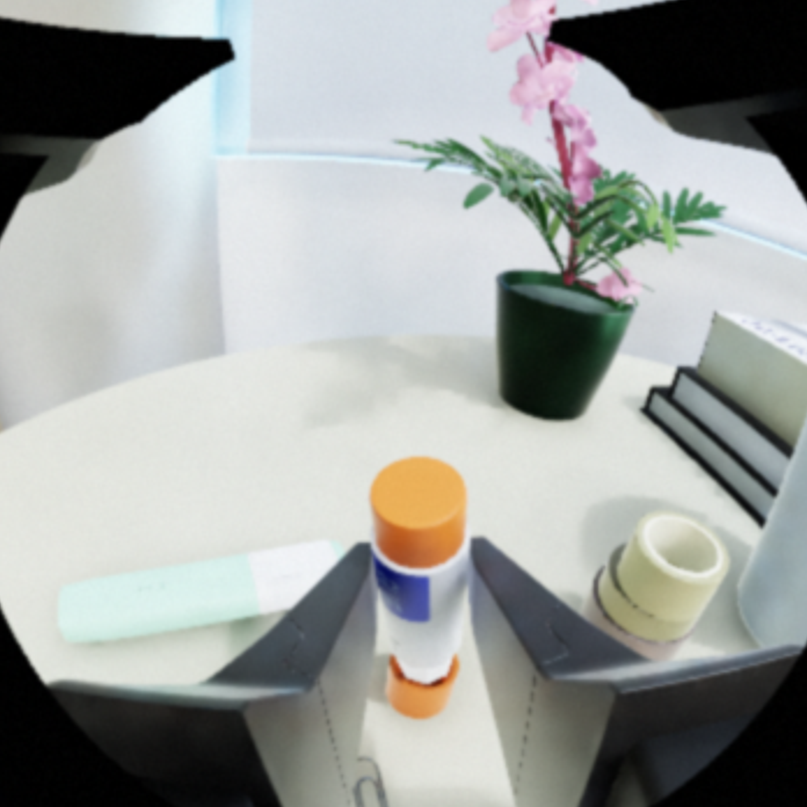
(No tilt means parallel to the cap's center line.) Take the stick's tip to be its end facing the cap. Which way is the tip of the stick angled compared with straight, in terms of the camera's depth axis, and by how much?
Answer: Away from the camera, 13°
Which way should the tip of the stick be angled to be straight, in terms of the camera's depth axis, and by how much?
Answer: Toward the camera, 13°
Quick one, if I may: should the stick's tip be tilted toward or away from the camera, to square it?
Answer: Toward
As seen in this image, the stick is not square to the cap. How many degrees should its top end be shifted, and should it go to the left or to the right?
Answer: 5 degrees, to the right
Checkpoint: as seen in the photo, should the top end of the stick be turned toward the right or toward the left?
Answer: right
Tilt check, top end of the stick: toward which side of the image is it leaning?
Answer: Left
